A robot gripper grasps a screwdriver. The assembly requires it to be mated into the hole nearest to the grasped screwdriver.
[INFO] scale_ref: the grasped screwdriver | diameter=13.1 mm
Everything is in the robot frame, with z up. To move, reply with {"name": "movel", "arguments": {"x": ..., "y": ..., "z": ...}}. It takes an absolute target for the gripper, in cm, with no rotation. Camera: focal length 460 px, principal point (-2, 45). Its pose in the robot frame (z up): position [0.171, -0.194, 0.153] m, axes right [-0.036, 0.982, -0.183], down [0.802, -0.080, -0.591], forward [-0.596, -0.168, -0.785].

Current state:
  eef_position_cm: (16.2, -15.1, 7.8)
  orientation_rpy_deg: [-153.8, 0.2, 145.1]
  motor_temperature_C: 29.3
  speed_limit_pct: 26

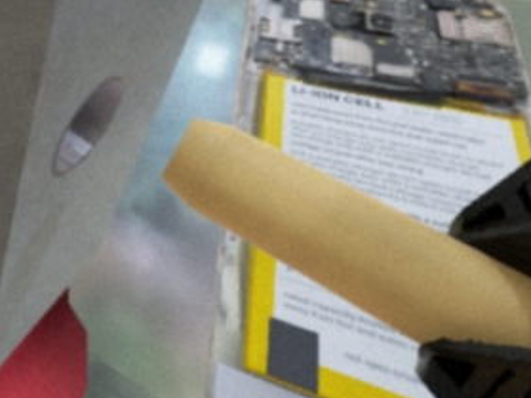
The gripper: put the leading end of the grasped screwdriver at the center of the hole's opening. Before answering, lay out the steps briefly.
Now at (16.2, -15.1, 7.8)
Move by (-0.4, -1.2, -0.1)
x: 16.2 - 0.4 = 15.8
y: -15.1 - 1.2 = -16.3
z: 7.8 - 0.1 = 7.7
So: {"name": "movel", "arguments": {"x": 15.8, "y": -16.3, "z": 7.7}}
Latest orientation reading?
[-153.8, 0.2, 145.1]
